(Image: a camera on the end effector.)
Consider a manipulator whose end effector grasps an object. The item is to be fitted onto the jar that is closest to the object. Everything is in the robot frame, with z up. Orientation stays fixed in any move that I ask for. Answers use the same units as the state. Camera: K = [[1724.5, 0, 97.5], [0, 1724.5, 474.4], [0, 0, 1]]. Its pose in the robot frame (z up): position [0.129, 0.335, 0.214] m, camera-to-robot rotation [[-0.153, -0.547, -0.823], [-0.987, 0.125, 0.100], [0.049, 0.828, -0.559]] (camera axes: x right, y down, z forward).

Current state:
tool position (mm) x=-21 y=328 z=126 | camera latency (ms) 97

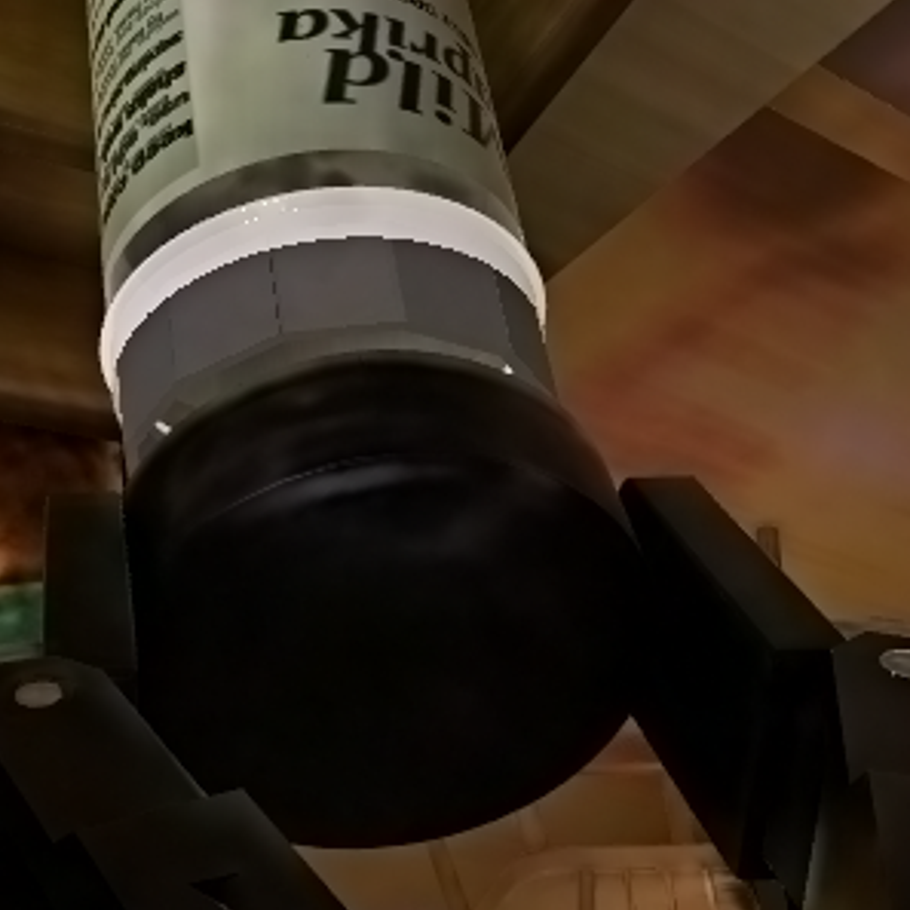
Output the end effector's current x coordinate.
-21 mm
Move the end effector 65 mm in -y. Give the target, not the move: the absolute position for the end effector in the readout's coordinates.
x=-21 y=263 z=126
